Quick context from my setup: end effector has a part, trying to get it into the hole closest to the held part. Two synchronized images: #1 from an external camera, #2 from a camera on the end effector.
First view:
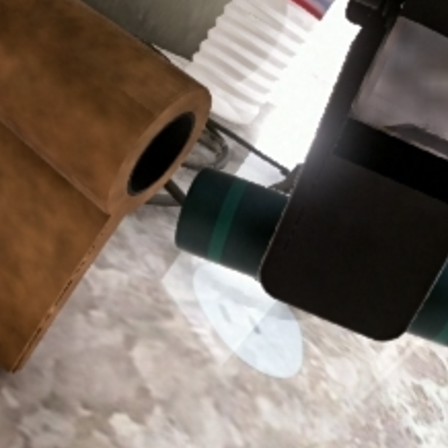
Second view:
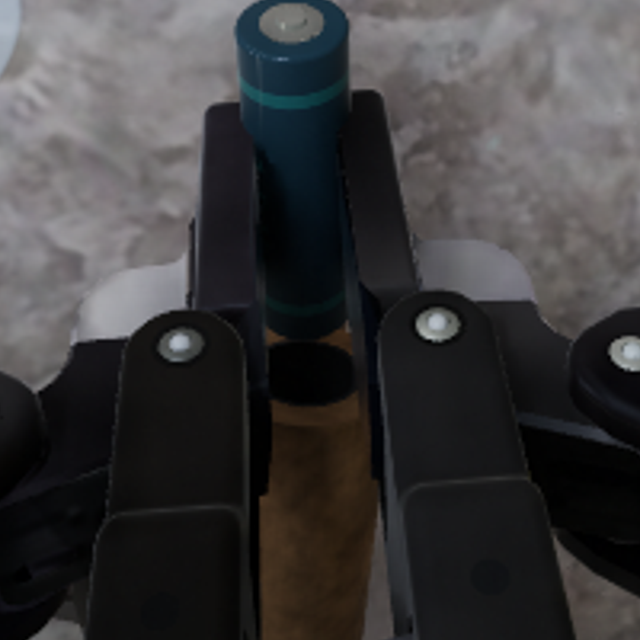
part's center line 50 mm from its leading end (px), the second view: (291, 18)
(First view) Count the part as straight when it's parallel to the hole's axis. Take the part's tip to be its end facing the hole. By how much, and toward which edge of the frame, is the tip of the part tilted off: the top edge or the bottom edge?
18° toward the bottom edge
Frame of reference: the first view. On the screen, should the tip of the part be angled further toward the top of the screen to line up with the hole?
Yes
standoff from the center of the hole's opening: 7.9 mm
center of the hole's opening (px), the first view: (162, 154)
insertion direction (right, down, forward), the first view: [-0.77, -0.62, 0.15]
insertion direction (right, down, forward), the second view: [-0.11, 0.95, 0.31]
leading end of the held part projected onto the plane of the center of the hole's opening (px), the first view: (150, 175)
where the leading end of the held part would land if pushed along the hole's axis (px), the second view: (301, 354)
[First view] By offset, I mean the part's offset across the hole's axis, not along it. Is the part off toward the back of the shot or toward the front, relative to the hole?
Toward the back
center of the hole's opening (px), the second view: (305, 371)
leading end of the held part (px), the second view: (305, 305)
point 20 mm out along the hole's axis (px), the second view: (317, 243)
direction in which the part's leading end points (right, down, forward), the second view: [-0.02, 0.81, 0.58]
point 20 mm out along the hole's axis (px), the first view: (264, 235)
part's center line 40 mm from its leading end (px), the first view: (431, 294)
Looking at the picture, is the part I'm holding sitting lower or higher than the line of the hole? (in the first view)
lower
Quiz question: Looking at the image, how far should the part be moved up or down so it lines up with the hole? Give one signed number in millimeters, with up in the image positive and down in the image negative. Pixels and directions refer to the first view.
+3.7 mm
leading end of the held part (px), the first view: (188, 206)
